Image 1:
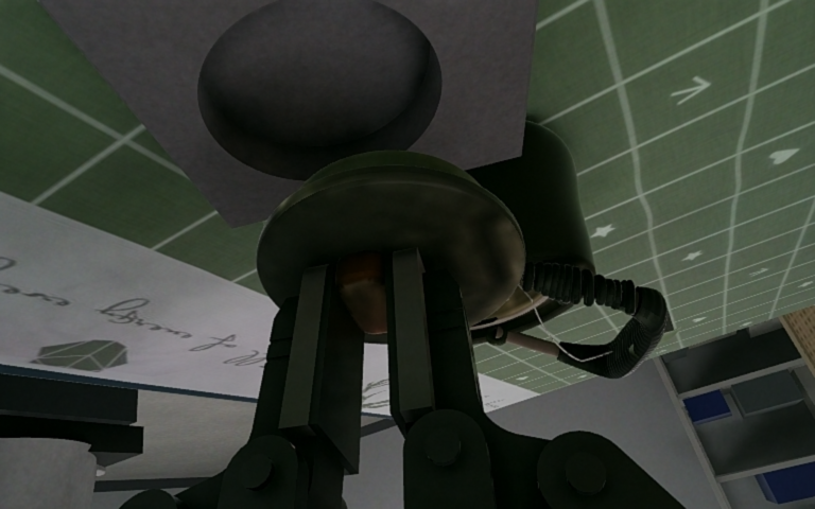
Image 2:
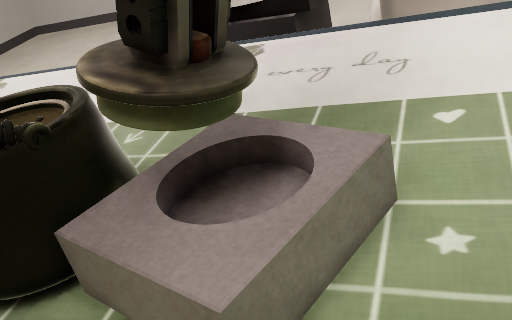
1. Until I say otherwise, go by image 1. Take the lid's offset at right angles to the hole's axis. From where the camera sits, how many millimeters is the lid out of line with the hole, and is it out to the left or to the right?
9.4 mm, to the right

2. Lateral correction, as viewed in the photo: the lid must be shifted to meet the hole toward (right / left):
Left

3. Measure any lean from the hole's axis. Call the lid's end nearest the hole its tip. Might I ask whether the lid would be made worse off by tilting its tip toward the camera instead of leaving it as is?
No

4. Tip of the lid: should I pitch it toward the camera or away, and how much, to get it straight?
Toward, 12°

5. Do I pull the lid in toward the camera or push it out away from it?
Pull it in toward the camera, 10.4 mm.

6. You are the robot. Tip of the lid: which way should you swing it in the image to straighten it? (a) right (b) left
b

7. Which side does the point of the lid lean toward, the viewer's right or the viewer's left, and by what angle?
The viewer's right, 9°
